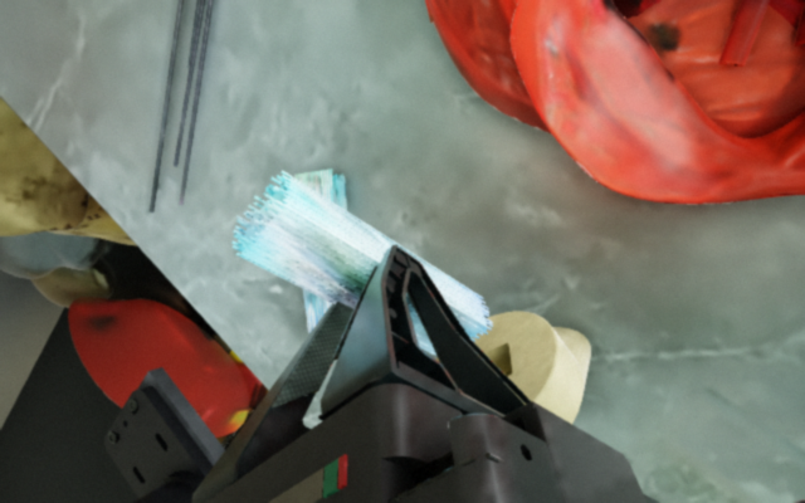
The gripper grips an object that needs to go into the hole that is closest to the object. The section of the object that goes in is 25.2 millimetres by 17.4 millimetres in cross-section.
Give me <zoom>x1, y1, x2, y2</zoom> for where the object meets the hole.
<zoom>290, 100, 610, 420</zoom>
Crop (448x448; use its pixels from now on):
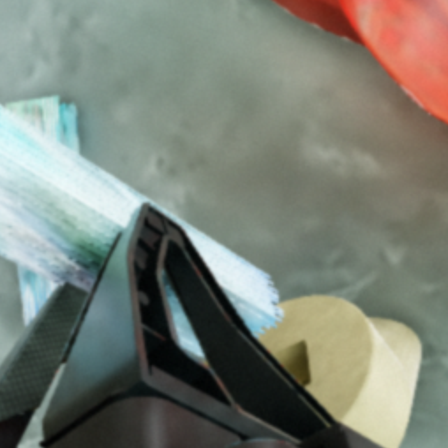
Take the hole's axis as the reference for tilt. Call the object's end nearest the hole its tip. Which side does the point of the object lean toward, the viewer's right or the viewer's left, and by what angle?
The viewer's right, 15°
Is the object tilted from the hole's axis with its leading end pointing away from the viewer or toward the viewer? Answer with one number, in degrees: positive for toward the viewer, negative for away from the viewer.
-12
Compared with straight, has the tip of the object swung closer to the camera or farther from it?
farther
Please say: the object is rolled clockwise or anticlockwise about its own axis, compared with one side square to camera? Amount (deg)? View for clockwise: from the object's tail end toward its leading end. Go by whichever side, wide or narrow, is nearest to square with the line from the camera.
Clockwise, 36°
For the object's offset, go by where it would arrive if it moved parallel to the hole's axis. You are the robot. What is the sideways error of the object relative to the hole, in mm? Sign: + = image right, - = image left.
+5.7 mm
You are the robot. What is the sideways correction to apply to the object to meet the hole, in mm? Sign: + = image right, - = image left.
-5.7 mm
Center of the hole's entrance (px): (269, 378)
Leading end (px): (247, 323)
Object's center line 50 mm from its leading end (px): (118, 250)
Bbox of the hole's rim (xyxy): [232, 338, 312, 419]
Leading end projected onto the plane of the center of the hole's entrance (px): (284, 367)
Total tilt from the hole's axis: 19°
